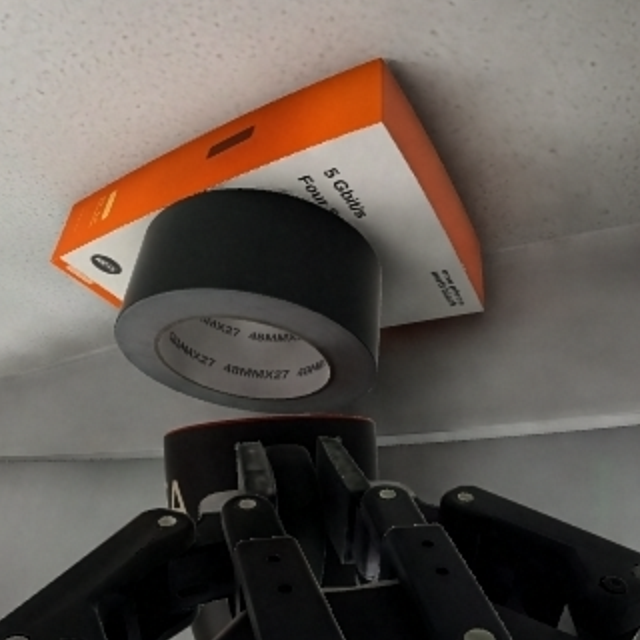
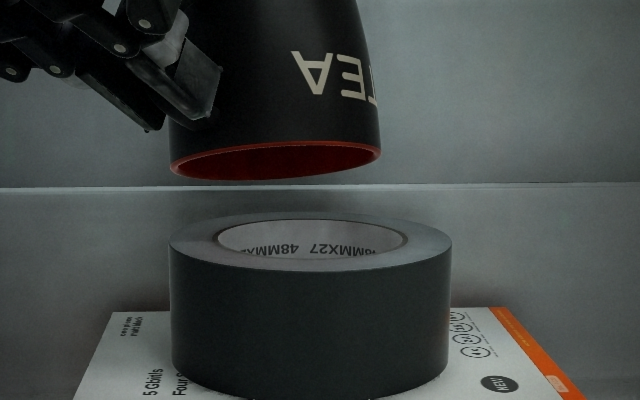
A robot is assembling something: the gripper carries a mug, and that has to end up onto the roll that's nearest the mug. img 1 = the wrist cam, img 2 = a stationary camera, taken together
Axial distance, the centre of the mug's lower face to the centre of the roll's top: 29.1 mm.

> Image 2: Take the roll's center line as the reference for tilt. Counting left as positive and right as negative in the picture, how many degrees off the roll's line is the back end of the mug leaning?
4°
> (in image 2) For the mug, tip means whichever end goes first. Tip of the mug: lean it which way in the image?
Left
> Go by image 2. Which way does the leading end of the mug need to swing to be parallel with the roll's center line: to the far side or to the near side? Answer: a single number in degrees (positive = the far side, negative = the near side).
17
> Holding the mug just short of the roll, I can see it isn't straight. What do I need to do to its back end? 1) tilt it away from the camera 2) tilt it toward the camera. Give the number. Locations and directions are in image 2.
2
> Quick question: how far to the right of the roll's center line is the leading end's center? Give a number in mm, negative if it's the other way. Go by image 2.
-14.0
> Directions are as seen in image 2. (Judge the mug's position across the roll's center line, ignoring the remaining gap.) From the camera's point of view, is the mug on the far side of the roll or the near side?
The far side
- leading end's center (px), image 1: x=269, y=431
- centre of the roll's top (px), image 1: x=243, y=363
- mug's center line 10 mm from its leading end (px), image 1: x=270, y=454
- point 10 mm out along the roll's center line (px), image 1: x=239, y=384
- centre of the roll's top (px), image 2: x=310, y=236
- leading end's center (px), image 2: x=276, y=164
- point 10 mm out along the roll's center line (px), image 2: x=310, y=213
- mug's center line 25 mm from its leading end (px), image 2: x=272, y=105
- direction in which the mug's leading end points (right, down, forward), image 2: [0.08, 0.99, -0.12]
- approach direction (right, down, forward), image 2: [-0.01, 0.98, 0.17]
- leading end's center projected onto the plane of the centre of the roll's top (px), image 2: x=276, y=233
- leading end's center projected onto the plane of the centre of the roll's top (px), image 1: x=279, y=368
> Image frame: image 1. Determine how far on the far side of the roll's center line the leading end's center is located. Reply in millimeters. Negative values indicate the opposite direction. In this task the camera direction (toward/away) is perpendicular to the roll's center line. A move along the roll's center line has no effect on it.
-1.9
